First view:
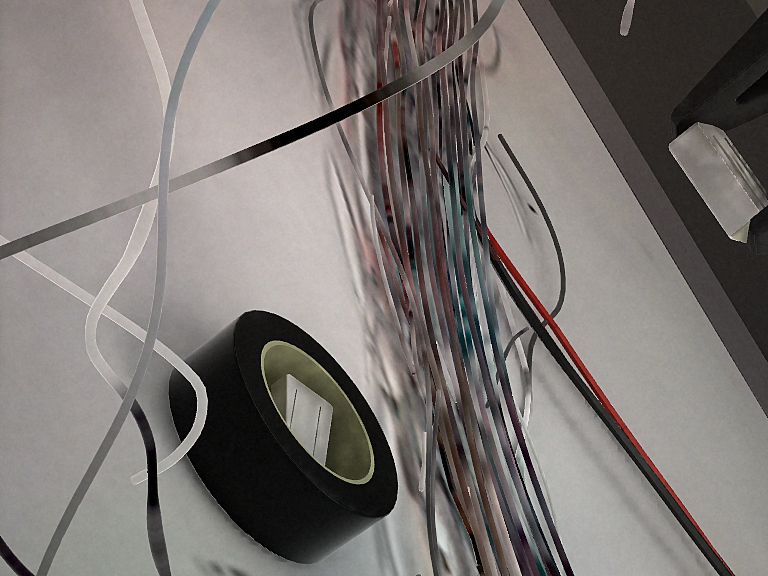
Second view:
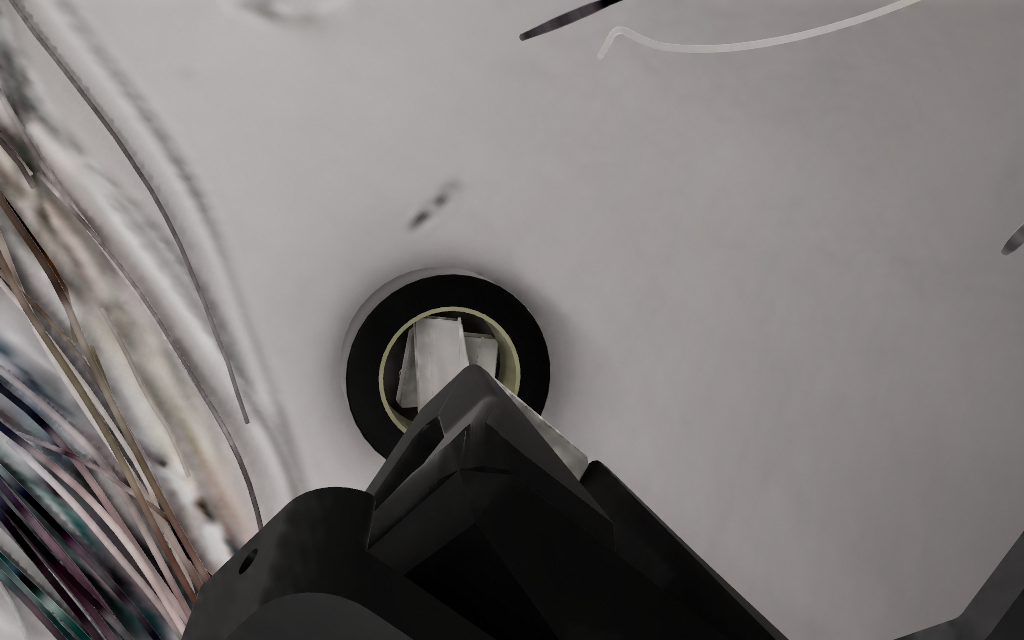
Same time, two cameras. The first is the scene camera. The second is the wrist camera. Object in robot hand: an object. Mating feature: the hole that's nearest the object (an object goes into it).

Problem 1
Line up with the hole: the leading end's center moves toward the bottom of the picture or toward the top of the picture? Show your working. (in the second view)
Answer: Leading end at (498, 452), hole at (450, 377)
Gap along the axis ≈ 105.0 mm
Pushed straight in, it lands at (415, 352)
Its miss has a component of 27.4 px toward the top of the picture
Scale that way ≈ 3.59 px/mm
Offset = 27.4 / 3.59 = 7.6 mm
Final answer: Down
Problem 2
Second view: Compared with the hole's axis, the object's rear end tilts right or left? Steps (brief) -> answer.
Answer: Leading end at (498, 452)
10 mm back along its center line: (513, 470)
If it were straight, that would be at (511, 468)
The difference has a component of 1.9 px right
At about 5.68 px/mm, that's 1.9 / 5.68 = 0.3 mm
Its rear end leans asin(0.3 / 10) = 2° that way, so its leading end points left
Final answer: Right
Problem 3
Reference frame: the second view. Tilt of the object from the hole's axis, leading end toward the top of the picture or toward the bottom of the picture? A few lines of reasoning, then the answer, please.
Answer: Leading end at (498, 452)
10 mm back along its center line: (513, 470)
If it were straight, that would be at (511, 468)
The difference has a component of 2.5 px toward the bottom of the picture
At about 5.64 px/mm, that's 2.5 / 5.64 = 0.4 mm
Its rear end leans asin(0.4 / 10) = 2° that way, so its leading end points toward the top of the picture
Final answer: Up
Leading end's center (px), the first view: (710, 194)
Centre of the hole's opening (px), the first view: (318, 411)
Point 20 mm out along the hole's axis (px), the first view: (384, 364)
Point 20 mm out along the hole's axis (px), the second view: (464, 393)
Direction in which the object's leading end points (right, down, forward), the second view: [-0.26, -0.19, 0.95]
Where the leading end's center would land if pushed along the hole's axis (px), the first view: (343, 456)
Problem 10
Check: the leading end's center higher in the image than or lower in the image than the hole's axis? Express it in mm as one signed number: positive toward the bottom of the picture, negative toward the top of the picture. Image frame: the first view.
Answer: +11.7
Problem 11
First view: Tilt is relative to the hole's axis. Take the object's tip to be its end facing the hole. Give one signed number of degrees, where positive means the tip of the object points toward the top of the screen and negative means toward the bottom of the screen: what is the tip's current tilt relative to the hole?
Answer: -3
